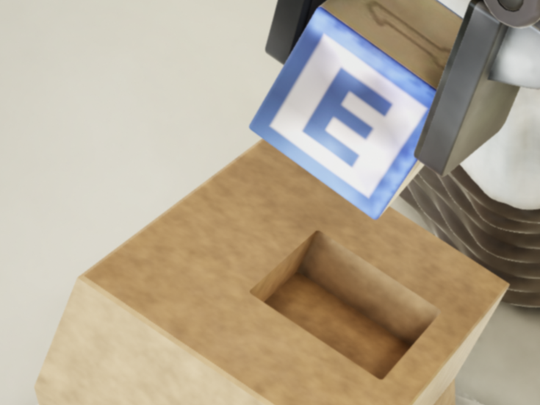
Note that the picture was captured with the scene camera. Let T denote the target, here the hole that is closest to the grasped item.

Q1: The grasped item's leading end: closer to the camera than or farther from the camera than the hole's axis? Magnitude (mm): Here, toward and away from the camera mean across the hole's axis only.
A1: Farther, 4.8 mm

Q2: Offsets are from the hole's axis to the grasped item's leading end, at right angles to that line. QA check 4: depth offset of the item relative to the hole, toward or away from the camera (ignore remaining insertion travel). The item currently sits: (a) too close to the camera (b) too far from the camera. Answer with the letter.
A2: b

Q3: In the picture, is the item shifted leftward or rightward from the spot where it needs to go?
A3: It's shifted leftward.

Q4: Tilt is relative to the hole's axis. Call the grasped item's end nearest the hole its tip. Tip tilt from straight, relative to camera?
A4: 2° away from the camera.

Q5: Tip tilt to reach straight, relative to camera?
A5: 2° toward the camera.

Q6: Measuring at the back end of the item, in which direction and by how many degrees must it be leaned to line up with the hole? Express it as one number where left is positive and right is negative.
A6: +5°

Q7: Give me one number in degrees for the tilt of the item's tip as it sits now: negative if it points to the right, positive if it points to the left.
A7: +5°

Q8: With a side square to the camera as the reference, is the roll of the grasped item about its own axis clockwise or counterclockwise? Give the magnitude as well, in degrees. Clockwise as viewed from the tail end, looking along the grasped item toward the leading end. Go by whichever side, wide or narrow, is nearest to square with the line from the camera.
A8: Clockwise, 7°

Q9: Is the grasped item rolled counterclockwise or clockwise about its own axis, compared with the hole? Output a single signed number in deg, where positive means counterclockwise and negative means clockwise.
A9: 3

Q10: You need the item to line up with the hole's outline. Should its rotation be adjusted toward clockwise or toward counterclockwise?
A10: It should be adjusted toward clockwise.

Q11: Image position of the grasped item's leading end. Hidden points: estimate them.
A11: [341, 144]

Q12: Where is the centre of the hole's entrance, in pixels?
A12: [348, 301]

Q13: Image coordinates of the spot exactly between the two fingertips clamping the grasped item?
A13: [380, 95]

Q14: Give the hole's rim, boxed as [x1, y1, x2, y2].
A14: [248, 229, 442, 380]

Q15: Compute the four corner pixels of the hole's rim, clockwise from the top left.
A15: [248, 292], [317, 229], [442, 310], [381, 380]

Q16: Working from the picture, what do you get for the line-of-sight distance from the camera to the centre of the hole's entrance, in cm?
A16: 33.8 cm

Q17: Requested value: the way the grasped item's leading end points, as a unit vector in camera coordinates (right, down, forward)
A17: [-0.45, 0.68, 0.58]

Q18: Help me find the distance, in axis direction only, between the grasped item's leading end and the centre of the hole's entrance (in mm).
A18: 29.2 mm

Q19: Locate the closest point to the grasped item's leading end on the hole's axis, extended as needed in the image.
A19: [405, 191]

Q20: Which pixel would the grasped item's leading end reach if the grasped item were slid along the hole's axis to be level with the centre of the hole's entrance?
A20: [287, 255]

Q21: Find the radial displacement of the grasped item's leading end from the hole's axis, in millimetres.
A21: 15.9 mm
